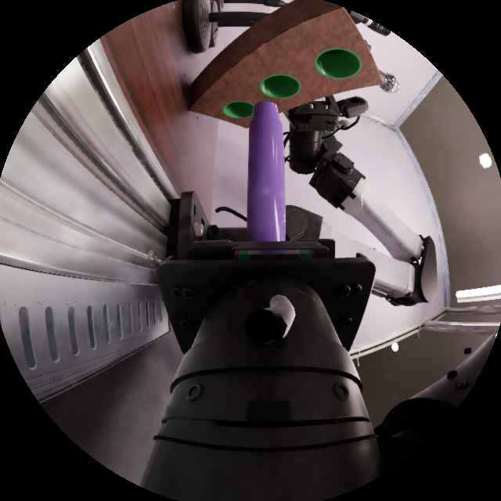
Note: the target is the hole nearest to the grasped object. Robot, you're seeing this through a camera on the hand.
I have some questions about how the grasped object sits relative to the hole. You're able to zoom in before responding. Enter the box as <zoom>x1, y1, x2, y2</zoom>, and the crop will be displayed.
<zoom>130, 0, 340, 210</zoom>
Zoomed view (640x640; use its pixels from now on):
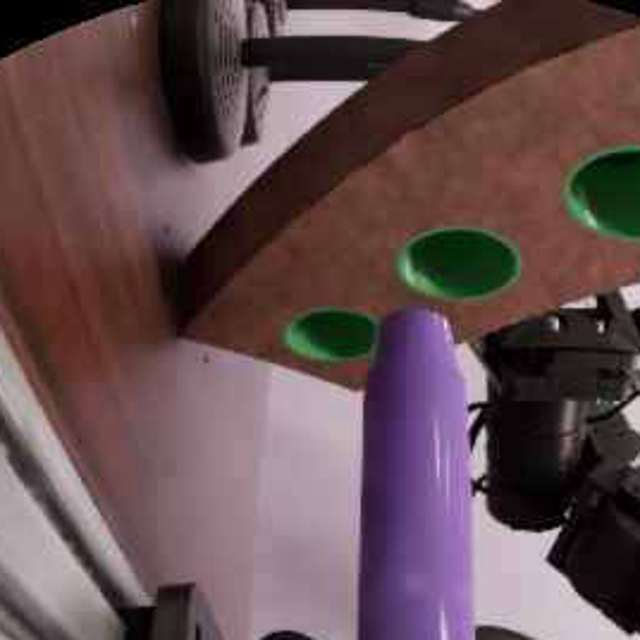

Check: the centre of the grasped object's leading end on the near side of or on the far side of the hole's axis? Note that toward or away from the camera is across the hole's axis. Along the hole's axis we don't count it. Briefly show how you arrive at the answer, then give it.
Leading end at [413, 327], hole at [459, 266]
Gap along the axis ≈ 21.4 mm
Pushed straight in, it lands at [411, 281]
Its miss has a component of 14.1 px to the far side
Scale that way ≈ 1.76 px/mm
Offset = 14.1 / 1.76 = 8.0 mm
Final answer: Far side

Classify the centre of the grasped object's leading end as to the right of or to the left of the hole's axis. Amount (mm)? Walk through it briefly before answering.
Leading end at [413, 327], hole at [459, 266]
Gap along the axis ≈ 21.4 mm
Pushed straight in, it lands at [411, 281]
Its miss has a component of 49.2 px left
Scale that way ≈ 3.05 px/mm
Offset = 49.2 / 3.05 = 16.1 mm
Final answer: 16.1 mm left

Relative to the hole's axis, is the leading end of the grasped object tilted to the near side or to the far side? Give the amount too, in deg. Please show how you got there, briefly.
If it were straight, the grasped object would be seen about 55° from end-on
It's seen about 53° from end-on
Its back end leans 55 - 53 = 2° to the near side, so its leading end points to the far side
Final answer: 2 deg to the far side
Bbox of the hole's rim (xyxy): [400, 230, 516, 297]
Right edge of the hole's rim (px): [516, 267]
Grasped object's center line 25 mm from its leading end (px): [414, 388]
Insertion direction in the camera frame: [-0.01, -0.98, -0.18]
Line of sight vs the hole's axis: 48 deg
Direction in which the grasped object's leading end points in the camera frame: [0.01, -0.99, -0.16]
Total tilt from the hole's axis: 2 deg
